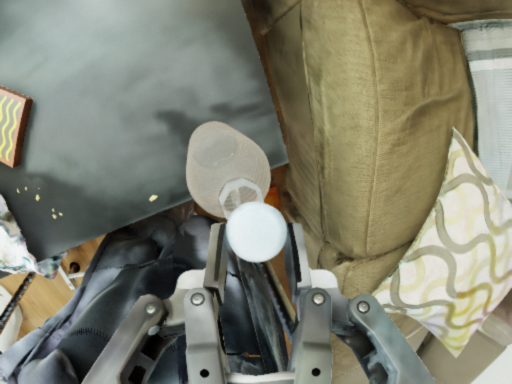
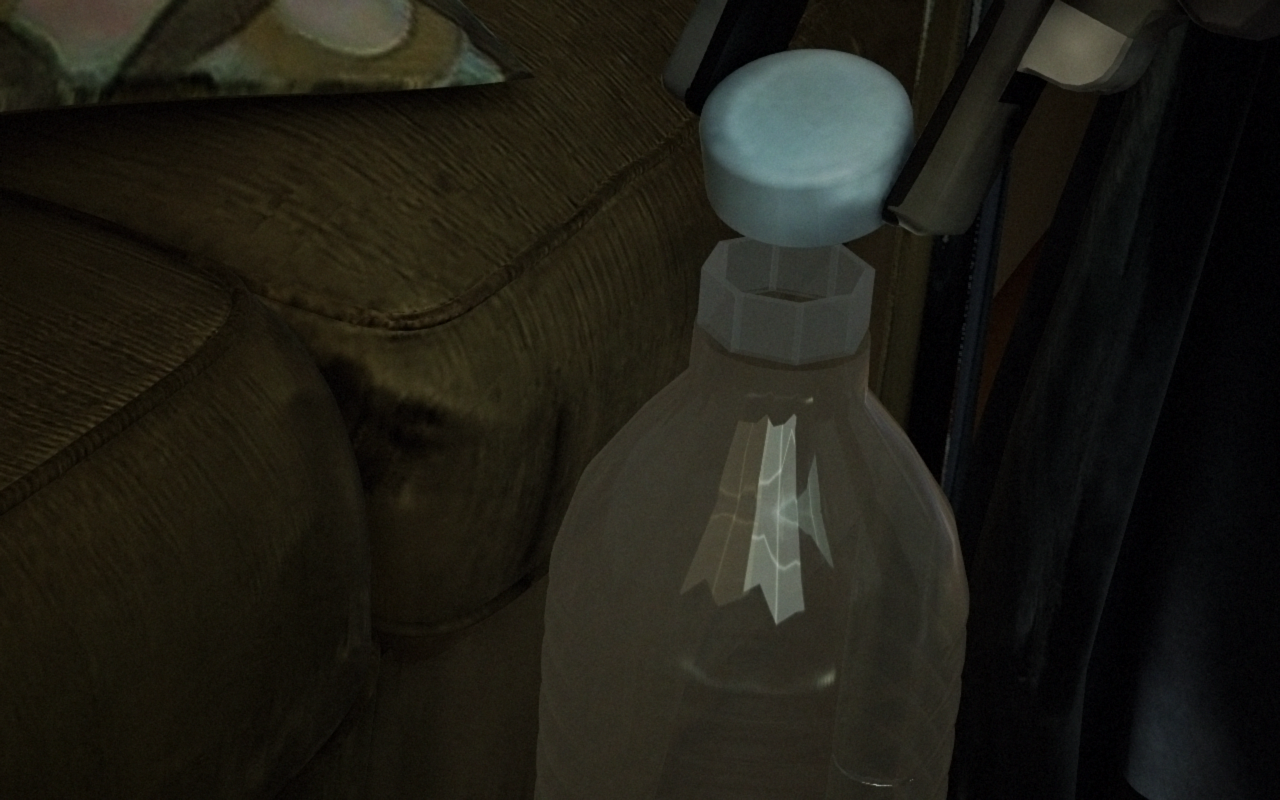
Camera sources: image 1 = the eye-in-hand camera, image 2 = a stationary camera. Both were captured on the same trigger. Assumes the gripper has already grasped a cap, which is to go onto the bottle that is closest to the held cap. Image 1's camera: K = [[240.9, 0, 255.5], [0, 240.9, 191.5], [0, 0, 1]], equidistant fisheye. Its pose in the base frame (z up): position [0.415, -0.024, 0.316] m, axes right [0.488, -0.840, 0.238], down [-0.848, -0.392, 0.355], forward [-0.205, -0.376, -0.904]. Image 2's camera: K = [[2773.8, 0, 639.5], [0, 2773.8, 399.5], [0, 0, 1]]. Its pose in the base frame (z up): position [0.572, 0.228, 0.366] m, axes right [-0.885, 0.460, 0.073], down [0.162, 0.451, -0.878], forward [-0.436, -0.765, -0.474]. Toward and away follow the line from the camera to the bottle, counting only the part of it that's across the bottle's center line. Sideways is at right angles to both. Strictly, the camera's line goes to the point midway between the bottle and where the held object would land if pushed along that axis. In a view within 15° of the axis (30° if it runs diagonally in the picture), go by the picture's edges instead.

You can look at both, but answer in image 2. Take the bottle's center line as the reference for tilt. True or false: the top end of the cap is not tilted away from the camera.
True
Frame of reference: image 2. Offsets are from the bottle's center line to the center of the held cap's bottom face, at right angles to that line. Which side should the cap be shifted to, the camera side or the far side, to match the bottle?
The camera side, 11.7 mm.
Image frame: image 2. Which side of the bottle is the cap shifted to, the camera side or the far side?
The far side, 11.7 mm.
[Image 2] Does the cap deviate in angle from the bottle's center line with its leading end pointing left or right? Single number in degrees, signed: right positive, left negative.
9
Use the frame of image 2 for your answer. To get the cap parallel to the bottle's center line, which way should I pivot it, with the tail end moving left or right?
Right
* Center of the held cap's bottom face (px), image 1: (253, 229)
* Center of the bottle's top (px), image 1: (243, 204)
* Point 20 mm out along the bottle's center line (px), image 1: (251, 221)
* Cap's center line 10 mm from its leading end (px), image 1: (258, 233)
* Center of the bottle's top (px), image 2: (789, 267)
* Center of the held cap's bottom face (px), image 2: (810, 180)
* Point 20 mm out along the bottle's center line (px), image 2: (803, 136)
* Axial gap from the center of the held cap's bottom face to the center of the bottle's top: 0.0086 m
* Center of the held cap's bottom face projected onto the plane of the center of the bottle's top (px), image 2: (804, 234)
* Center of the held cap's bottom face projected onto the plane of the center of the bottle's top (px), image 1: (250, 222)
